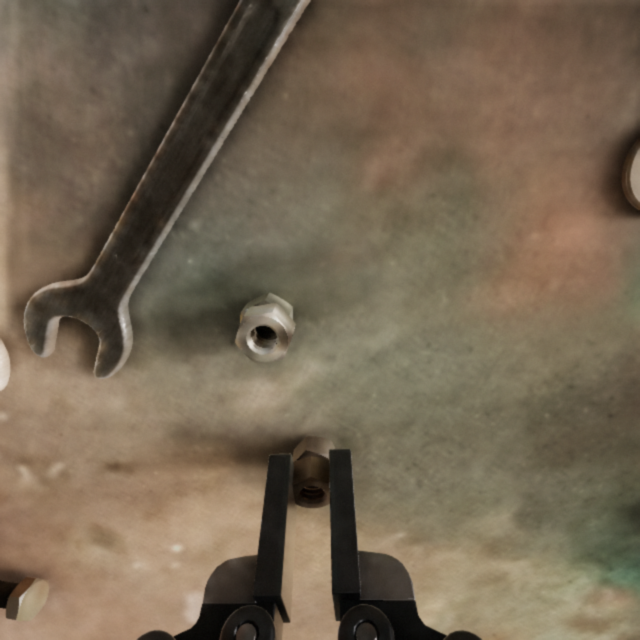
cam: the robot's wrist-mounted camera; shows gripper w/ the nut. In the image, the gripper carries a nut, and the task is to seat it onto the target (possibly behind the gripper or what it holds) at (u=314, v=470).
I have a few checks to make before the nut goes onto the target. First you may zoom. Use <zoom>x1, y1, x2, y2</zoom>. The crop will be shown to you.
<zoom>270, 410, 370, 510</zoom>
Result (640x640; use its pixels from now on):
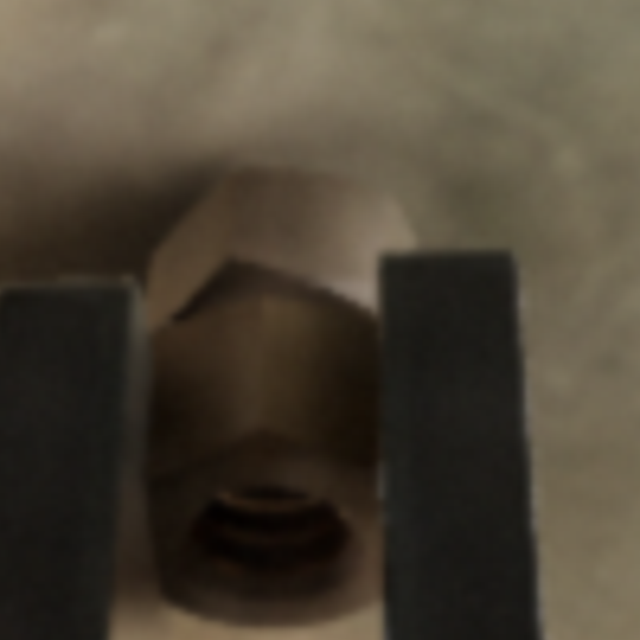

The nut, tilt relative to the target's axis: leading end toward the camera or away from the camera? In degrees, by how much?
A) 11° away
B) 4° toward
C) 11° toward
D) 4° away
C

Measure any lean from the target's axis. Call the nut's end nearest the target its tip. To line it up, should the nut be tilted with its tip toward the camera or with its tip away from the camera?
Tilt it 11° with its tip away from the camera.

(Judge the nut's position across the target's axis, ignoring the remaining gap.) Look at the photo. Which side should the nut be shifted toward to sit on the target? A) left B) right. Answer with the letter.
B

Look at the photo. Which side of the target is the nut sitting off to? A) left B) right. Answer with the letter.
A

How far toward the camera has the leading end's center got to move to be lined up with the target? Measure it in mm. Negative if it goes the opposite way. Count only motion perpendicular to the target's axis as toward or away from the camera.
-3.3

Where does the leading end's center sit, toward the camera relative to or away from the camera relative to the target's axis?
Toward

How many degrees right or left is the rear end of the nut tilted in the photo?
4° right.

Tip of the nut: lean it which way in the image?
Right

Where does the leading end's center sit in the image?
(273, 388)

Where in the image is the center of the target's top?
(285, 387)

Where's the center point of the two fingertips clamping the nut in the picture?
(270, 396)

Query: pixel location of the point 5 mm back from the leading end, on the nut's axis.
(271, 476)

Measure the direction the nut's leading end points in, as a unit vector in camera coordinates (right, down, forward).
[0.00, -0.54, 0.84]

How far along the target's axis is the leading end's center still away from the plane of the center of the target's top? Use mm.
3.7 mm

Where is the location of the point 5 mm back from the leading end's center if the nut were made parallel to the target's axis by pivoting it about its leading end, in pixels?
(265, 462)

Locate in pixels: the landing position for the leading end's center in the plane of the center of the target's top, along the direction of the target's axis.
(278, 336)
